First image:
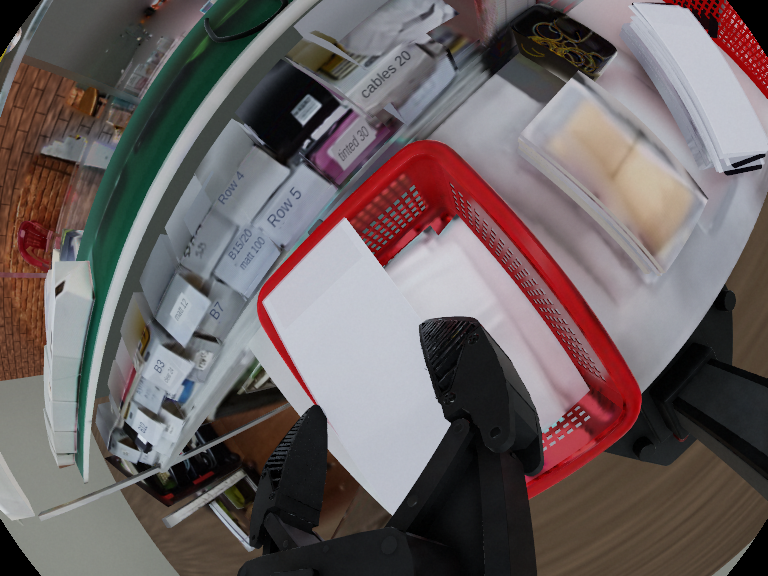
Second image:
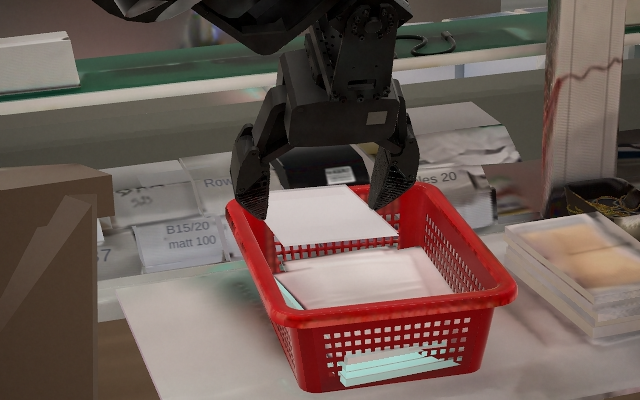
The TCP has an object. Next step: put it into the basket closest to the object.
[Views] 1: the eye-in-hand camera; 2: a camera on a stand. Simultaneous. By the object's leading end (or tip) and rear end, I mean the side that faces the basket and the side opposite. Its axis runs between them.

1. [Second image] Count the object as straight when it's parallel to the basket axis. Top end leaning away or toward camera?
away

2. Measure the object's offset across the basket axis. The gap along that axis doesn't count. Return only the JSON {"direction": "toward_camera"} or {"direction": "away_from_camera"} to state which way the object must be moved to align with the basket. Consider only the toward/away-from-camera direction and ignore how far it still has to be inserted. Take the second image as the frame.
{"direction": "toward_camera"}

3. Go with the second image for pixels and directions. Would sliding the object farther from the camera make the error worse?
Yes

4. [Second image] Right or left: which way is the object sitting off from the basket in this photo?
left

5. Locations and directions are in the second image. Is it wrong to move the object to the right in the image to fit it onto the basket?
No

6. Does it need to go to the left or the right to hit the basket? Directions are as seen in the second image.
right
